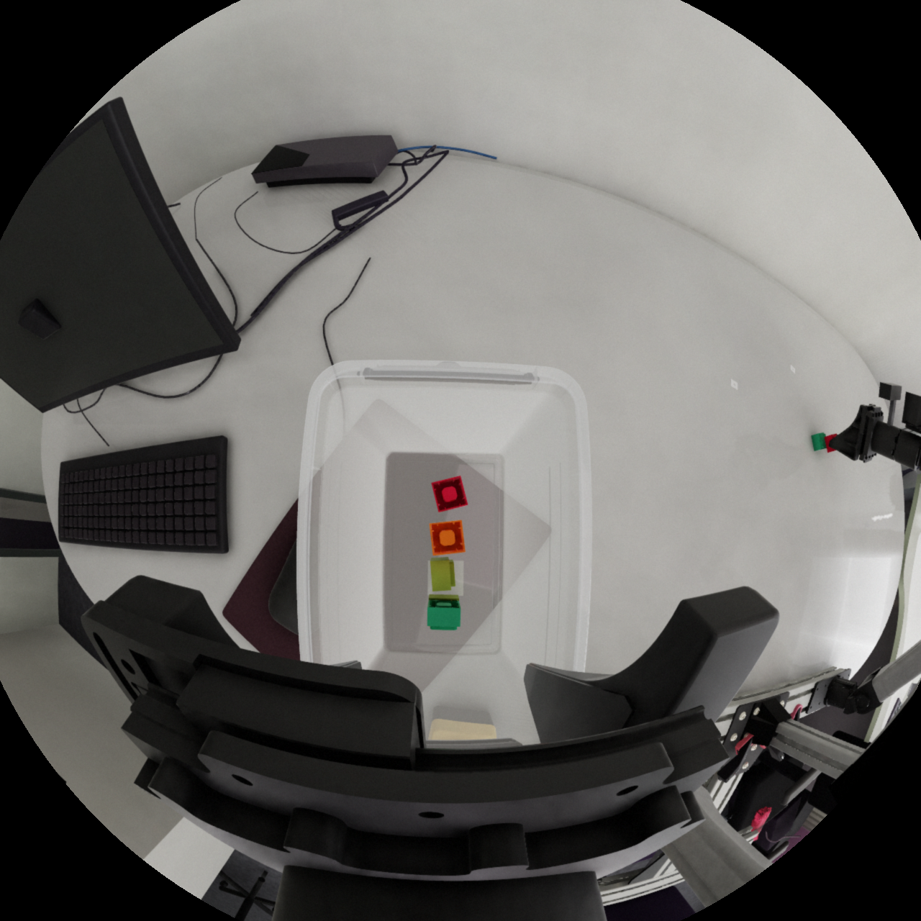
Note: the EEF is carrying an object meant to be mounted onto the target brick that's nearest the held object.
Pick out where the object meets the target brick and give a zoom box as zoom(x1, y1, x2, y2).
zoom(760, 410, 860, 510)
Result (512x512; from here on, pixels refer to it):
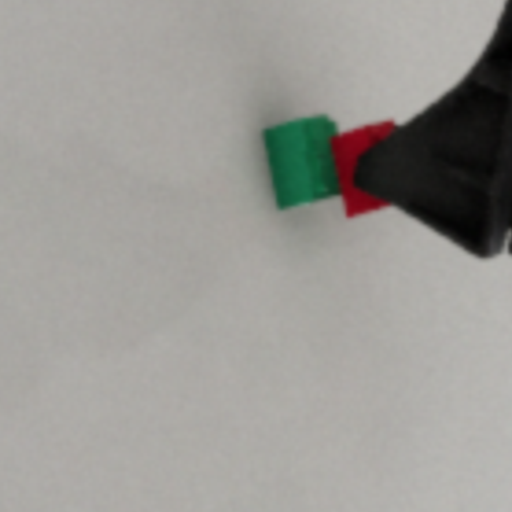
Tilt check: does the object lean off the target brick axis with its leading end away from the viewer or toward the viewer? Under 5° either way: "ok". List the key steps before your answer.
If it were straight, the object would be seen about 64° from end-on
It's seen about 63° from end-on
Its rear end leans 64 - 63 = 1° toward the viewer, so its leading end points away from the viewer
=> ok
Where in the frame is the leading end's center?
(353, 174)
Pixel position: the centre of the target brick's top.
(330, 154)
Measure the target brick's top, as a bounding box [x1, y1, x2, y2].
[310, 118, 349, 191]
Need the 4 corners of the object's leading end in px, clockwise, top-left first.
(328, 137), (358, 130), (375, 209), (346, 218)
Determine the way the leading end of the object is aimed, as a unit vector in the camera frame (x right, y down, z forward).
[-0.04, 0.19, 0.98]
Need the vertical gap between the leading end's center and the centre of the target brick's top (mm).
1.5
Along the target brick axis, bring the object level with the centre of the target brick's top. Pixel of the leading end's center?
(350, 174)
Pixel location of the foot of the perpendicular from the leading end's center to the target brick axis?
(333, 153)
